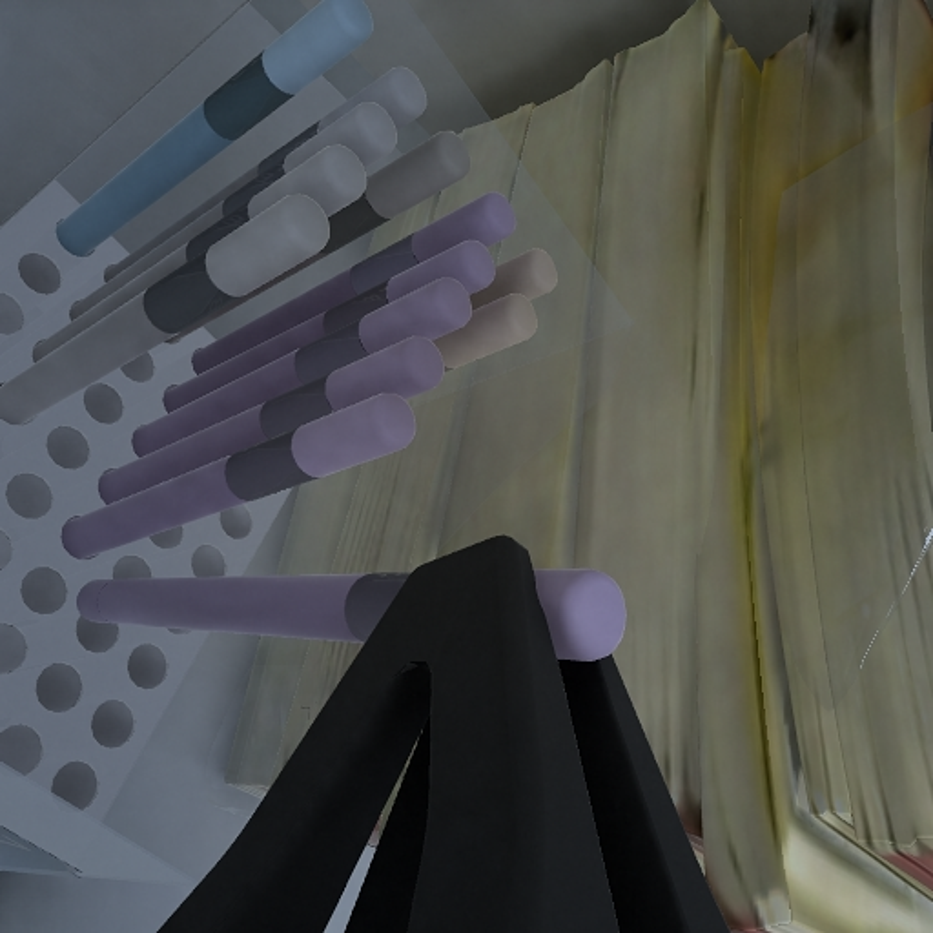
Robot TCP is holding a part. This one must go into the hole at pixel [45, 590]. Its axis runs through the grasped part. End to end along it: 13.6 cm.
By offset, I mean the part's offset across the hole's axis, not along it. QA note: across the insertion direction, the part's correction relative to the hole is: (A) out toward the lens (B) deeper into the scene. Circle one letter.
A
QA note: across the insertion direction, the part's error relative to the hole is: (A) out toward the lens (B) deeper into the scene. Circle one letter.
B
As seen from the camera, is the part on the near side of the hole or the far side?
far
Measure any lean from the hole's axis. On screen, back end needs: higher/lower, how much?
Higher, 5.8°
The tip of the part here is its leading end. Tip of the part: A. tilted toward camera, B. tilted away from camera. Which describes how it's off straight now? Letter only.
B
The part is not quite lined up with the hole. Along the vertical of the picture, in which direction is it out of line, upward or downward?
Downward
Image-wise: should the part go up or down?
Up
